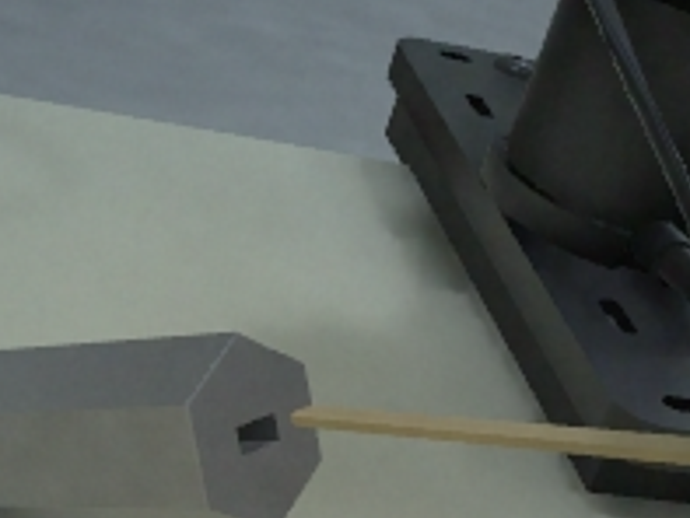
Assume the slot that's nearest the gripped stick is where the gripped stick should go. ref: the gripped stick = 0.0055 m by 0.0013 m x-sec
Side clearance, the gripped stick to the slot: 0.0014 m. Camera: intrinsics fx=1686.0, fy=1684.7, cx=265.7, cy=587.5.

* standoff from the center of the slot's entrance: 16.3 mm
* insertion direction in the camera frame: [-0.74, -0.05, 0.67]
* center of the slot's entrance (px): [258, 434]
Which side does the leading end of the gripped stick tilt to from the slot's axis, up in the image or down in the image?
up
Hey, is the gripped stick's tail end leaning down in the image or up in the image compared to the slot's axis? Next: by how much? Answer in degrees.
down, 5 degrees
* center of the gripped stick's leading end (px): [299, 415]
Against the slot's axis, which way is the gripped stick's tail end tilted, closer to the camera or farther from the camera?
closer
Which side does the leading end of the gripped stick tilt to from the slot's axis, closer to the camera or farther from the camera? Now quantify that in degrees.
farther, 5 degrees
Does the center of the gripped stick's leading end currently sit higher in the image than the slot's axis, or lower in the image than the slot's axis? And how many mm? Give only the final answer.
higher, 2.4 mm
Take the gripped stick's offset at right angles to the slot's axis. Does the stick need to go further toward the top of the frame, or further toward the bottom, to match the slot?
Further toward the bottom
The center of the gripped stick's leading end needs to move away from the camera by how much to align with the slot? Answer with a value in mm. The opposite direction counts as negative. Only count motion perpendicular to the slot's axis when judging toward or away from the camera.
9.8
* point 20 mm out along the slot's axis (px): [369, 431]
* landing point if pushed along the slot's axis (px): [209, 417]
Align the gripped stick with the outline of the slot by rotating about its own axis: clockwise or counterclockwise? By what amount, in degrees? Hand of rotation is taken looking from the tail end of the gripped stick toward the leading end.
Can't tell exactly from this view: somewhere between 14 degrees clockwise and 18 degrees counterclockwise. A closer look or another angle would help.
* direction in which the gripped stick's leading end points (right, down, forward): [-0.68, -0.14, 0.72]
